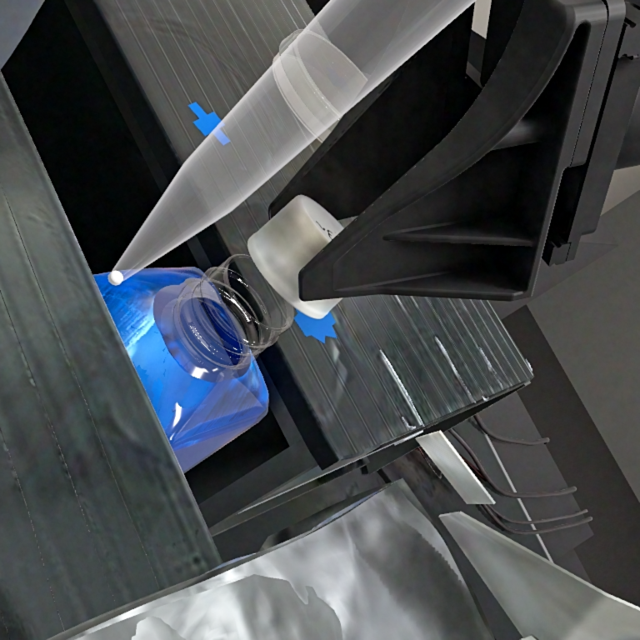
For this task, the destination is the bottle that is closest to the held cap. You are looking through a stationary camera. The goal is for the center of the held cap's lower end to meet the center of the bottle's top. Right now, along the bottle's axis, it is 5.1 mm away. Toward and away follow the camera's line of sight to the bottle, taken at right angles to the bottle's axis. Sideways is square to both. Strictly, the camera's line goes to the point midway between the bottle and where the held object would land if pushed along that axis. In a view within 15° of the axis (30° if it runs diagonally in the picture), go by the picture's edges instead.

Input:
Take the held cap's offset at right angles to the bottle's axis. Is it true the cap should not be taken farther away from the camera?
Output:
Yes
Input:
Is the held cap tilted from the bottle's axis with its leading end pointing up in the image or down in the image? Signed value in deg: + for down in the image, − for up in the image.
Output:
+4
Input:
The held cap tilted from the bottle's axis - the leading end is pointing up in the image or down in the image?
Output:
Down
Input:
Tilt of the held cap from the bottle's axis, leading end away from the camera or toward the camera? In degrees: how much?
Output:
Toward, 14°
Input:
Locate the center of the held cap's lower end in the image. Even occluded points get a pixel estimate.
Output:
[286, 277]
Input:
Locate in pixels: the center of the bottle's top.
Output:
[261, 291]
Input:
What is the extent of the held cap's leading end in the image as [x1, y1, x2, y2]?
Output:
[246, 237, 324, 319]
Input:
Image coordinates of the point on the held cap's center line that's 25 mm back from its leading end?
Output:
[334, 233]
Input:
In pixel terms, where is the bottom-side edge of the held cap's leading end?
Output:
[323, 317]
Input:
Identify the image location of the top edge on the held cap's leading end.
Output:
[249, 238]
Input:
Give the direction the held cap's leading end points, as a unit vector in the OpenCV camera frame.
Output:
[-0.71, 0.64, 0.30]
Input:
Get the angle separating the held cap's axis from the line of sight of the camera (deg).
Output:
73°
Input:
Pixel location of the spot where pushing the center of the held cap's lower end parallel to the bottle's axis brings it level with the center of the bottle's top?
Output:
[277, 285]
